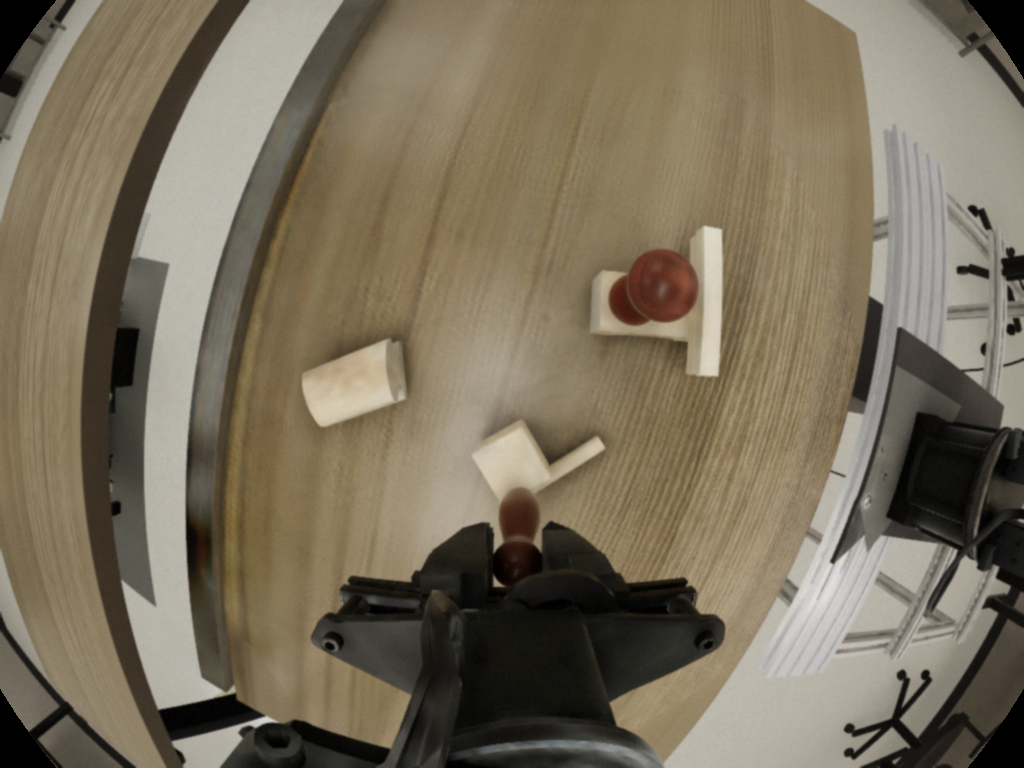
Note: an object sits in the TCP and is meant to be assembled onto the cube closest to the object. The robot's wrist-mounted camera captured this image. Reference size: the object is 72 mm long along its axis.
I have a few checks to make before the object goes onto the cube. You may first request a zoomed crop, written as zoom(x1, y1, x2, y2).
zoom(400, 420, 640, 660)
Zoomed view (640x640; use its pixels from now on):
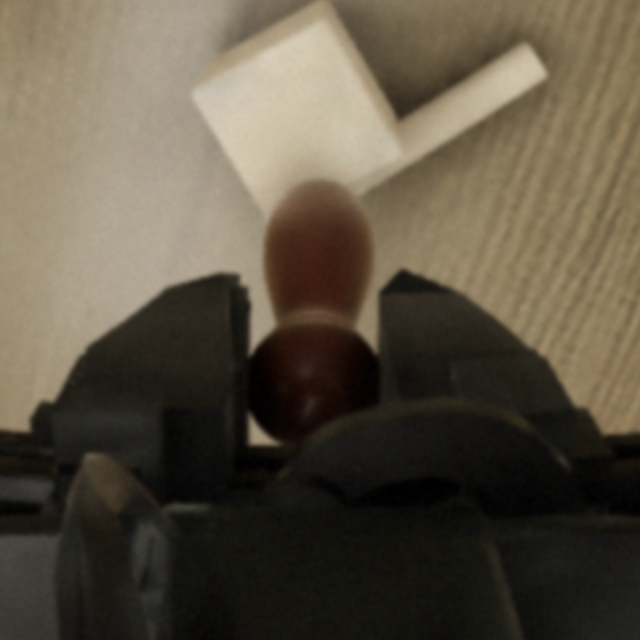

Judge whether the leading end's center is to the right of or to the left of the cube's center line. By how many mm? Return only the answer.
Right, 5.1 mm

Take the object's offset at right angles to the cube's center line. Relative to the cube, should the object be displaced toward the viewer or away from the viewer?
Toward the viewer

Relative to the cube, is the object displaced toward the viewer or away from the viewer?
Away from the viewer

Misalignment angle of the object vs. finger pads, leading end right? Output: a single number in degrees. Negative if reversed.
1.5
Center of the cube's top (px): [297, 126]
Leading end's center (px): [320, 222]
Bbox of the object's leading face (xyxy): [272, 177, 367, 265]
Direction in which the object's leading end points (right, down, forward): [0.03, -0.06, 1.00]
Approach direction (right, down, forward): [0.03, -0.07, 1.00]
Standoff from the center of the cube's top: 3.3 mm
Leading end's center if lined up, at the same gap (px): [297, 131]
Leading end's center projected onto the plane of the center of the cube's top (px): [320, 215]
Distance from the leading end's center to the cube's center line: 17.9 mm
